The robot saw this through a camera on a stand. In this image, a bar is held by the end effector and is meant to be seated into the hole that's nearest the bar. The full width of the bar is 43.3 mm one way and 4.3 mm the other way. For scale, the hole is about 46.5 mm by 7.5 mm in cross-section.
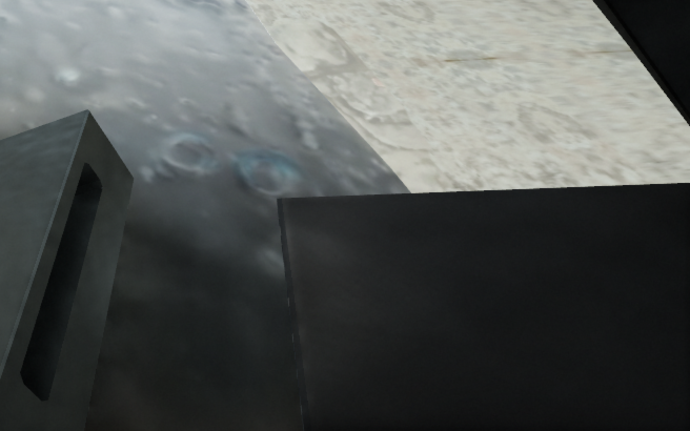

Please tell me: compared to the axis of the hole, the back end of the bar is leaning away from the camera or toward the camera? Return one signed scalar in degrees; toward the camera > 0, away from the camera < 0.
-13.7
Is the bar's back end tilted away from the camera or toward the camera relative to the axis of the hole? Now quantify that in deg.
13.7° away
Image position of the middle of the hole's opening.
(69, 262)
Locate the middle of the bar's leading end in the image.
(287, 306)
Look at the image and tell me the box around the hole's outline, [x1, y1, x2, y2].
[18, 159, 103, 406]
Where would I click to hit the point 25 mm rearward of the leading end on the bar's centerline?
(468, 305)
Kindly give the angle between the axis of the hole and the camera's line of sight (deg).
58.3
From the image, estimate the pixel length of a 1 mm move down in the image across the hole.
5.9
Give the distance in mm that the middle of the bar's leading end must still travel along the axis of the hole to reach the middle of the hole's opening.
35 mm
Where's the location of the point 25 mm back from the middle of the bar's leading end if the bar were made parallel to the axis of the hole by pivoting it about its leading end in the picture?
(467, 271)
